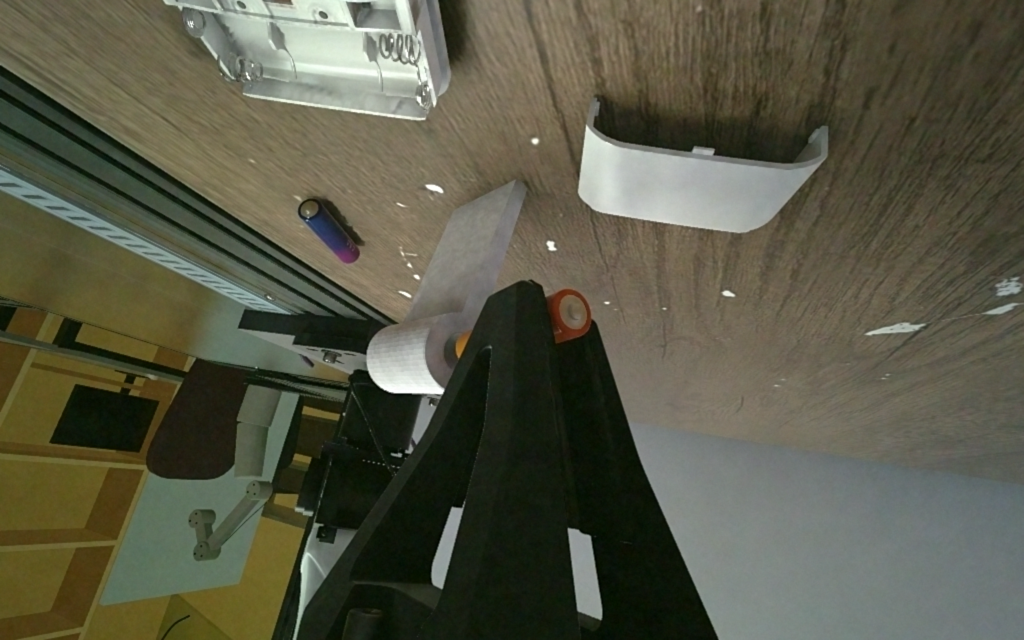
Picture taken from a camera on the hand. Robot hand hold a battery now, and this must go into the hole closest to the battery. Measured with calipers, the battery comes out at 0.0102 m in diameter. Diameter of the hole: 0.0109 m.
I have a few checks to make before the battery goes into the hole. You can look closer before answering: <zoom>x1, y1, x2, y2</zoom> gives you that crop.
<zoom>400, 290, 500, 390</zoom>
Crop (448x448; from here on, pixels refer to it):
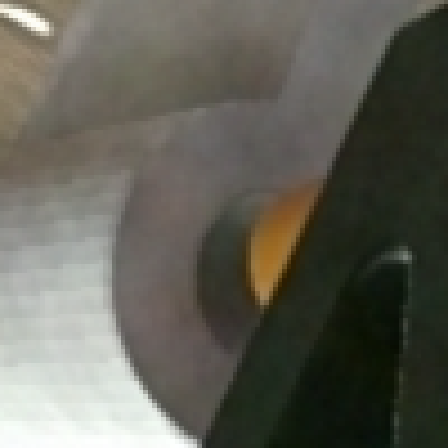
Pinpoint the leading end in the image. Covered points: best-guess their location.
(320, 266)
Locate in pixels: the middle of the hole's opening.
(270, 280)
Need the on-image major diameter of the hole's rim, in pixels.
175 px
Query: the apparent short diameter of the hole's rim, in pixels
146 px
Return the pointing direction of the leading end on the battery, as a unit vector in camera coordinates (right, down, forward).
[-0.54, 0.22, 0.81]
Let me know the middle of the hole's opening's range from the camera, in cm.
14.4 cm
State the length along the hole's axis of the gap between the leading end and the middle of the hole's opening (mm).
5 mm
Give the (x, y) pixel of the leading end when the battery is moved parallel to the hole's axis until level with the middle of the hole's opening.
(274, 271)
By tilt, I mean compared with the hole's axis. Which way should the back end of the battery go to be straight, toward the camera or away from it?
Away from the camera, by 5°.
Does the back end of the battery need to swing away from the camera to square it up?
Yes
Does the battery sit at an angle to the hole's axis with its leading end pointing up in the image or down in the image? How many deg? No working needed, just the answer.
down, 7°
